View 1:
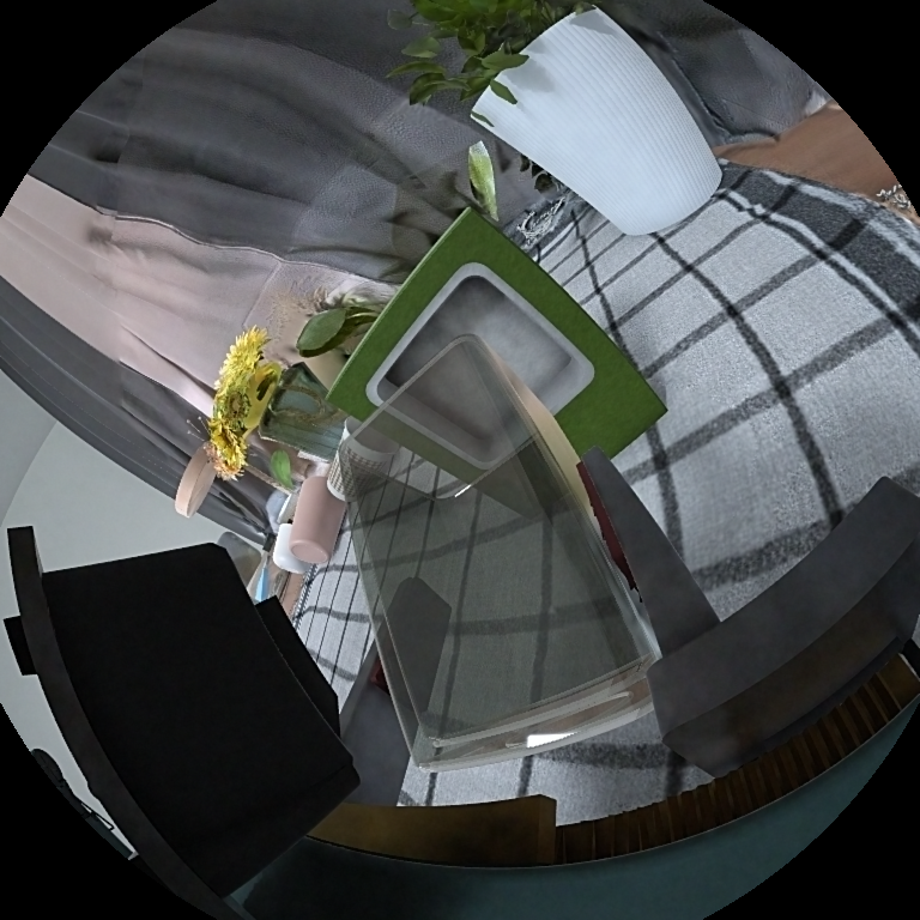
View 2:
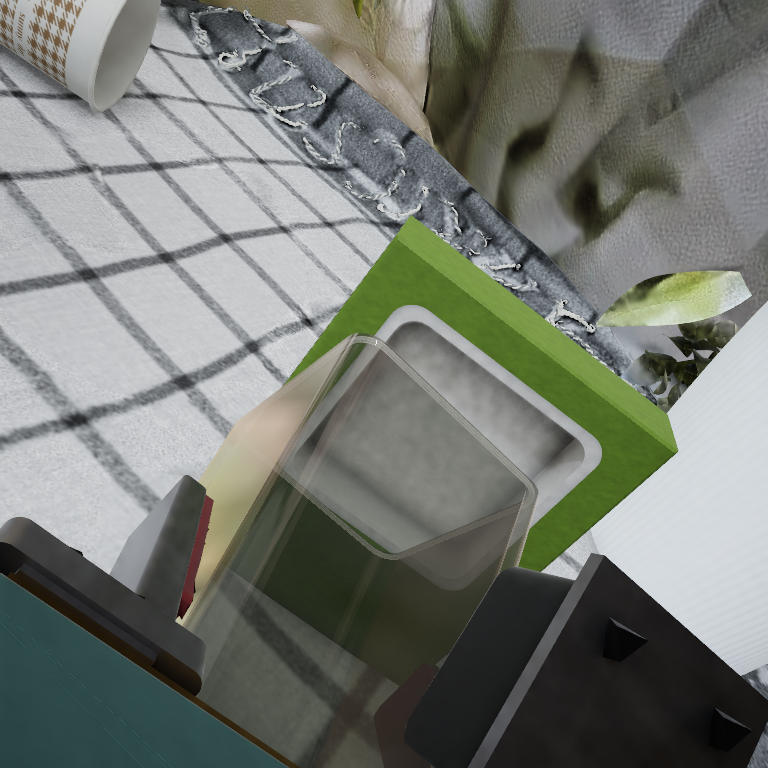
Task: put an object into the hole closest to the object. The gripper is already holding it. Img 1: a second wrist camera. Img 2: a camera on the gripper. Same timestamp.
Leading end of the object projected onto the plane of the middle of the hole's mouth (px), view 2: (393, 422)
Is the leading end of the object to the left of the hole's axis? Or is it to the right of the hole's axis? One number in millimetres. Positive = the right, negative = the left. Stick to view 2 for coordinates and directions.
-13.0
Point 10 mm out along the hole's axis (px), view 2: (427, 479)
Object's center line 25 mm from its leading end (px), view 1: (477, 493)
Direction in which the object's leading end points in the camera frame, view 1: [-0.30, -0.73, 0.61]
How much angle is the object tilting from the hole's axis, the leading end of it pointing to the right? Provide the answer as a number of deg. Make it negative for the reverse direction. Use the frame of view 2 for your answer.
4
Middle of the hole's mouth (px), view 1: (481, 380)
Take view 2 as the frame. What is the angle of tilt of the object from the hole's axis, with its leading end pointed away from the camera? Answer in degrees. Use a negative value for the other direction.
-18
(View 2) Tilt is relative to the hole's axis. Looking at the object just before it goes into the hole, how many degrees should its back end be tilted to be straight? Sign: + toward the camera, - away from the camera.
+18°
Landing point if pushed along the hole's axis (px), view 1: (452, 404)
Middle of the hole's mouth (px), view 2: (432, 459)
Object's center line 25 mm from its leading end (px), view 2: (340, 540)
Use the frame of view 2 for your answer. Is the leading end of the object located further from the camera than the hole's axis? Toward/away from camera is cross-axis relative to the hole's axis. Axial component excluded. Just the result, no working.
No
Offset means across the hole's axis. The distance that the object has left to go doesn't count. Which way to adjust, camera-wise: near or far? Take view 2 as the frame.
Far.
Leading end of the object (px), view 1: (453, 435)
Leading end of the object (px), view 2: (378, 460)
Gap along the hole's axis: 19.7 mm
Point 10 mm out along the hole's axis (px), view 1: (484, 394)
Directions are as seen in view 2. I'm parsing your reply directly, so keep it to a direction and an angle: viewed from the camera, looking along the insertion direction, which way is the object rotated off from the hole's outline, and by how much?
clockwise 10°
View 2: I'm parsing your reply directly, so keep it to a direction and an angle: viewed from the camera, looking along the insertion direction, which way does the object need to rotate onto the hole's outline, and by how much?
counterclockwise 10°
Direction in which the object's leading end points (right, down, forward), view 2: [0.32, -0.63, 0.70]
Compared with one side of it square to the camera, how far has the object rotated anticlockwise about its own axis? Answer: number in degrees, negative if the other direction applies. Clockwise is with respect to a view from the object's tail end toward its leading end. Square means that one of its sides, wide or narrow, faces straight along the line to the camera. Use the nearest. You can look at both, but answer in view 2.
-25
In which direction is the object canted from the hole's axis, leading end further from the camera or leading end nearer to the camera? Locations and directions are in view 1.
Nearer
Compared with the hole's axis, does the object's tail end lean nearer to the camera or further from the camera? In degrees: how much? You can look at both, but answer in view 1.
Further, 11°
